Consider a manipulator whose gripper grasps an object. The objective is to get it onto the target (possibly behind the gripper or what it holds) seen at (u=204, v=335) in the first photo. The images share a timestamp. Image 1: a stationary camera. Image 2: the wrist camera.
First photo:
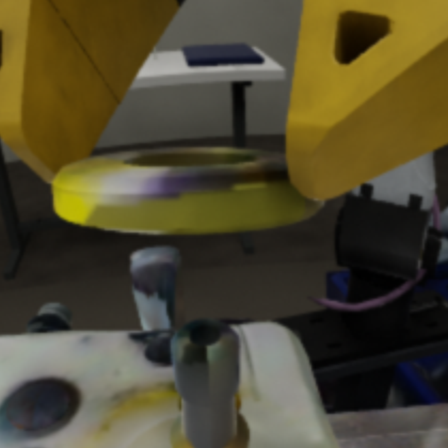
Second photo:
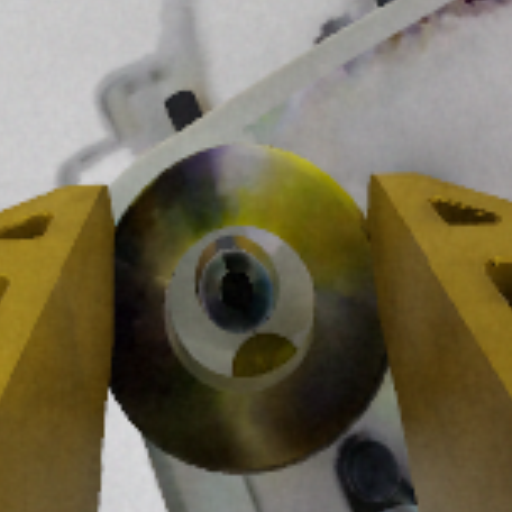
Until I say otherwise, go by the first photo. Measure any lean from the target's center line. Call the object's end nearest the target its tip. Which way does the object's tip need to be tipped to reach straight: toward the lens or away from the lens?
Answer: Away from the lens, by 10°.
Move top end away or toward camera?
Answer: toward
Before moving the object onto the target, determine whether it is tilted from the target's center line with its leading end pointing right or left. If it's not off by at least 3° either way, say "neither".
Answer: left
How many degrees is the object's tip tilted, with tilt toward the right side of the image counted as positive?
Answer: -4°
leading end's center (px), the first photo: [192, 198]
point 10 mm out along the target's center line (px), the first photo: [200, 282]
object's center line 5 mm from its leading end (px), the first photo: [193, 162]
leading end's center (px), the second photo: [238, 295]
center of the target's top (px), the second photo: [236, 290]
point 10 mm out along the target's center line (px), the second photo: [236, 292]
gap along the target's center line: 24 mm
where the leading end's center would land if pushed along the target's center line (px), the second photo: [238, 289]
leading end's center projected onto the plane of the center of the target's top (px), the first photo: [202, 335]
